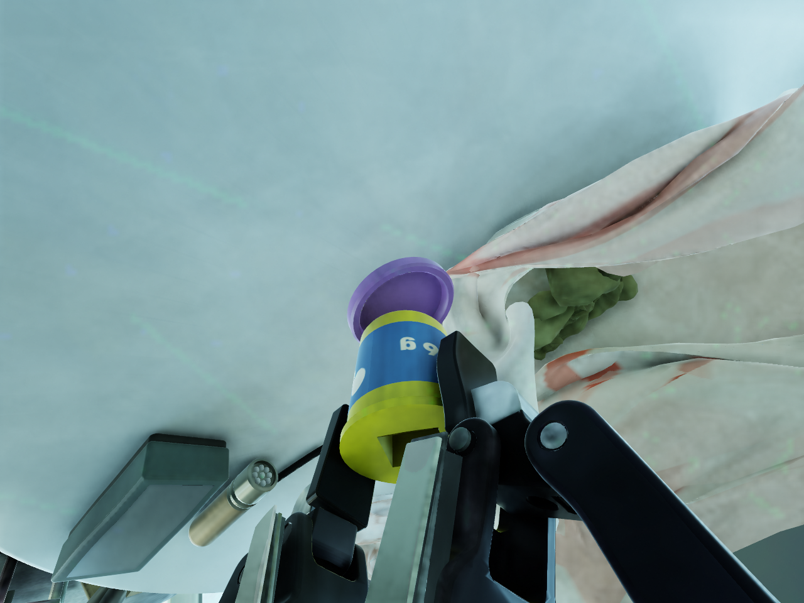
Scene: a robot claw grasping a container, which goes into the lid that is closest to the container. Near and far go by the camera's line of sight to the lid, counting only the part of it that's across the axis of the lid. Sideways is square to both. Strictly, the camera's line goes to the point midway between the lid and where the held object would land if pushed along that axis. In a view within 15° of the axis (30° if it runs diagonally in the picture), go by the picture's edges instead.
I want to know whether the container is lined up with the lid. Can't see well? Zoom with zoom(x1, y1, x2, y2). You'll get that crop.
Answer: zoom(290, 220, 550, 480)
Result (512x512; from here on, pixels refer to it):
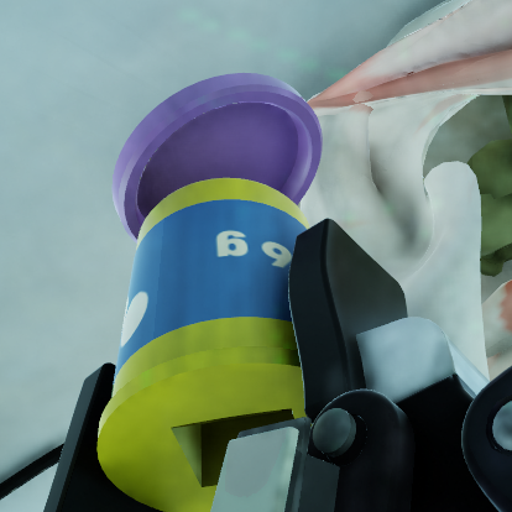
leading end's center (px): (224, 243)
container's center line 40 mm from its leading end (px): (232, 410)
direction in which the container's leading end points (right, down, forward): [-0.03, -0.61, 0.79]
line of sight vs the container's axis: 45°
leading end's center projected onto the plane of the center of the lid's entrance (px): (202, 203)
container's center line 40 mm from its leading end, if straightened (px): (312, 403)

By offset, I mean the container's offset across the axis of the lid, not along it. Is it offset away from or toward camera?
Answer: Away

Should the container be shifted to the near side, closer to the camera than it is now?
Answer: Yes

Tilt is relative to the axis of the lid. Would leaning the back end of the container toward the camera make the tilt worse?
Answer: Yes

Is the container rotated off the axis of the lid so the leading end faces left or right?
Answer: right

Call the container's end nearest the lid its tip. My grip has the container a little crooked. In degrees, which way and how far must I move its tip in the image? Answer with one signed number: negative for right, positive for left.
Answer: 18°
